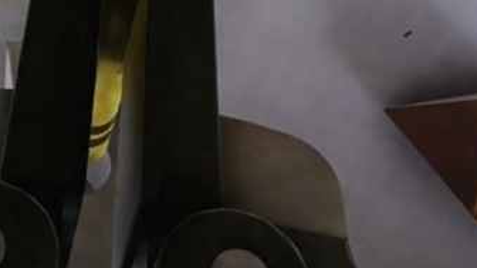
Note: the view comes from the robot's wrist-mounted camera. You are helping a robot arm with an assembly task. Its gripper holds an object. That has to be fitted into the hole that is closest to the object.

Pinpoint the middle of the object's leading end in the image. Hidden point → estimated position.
(82, 142)
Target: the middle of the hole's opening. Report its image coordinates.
(78, 163)
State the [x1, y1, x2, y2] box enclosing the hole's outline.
[45, 132, 110, 194]
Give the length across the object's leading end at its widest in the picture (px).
51 px
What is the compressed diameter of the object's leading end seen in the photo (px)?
45 px
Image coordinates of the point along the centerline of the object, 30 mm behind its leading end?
(105, 35)
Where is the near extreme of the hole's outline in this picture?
(70, 193)
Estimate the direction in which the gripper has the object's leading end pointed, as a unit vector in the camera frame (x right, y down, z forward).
[-0.11, 0.56, 0.82]
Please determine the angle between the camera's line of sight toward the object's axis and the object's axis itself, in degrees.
28.1°
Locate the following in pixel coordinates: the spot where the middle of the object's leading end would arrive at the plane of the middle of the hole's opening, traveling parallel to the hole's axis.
(81, 145)
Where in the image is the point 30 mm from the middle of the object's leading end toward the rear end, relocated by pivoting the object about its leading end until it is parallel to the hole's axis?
(105, 50)
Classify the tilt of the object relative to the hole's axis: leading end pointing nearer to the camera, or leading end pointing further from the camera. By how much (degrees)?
nearer, 4.2°
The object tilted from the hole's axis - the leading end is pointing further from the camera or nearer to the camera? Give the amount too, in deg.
nearer, 4.2°
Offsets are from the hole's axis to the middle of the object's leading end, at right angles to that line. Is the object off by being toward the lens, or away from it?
Away from the lens, 3.2 mm.
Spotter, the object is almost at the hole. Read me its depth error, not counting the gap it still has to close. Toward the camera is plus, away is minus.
-3.2 mm
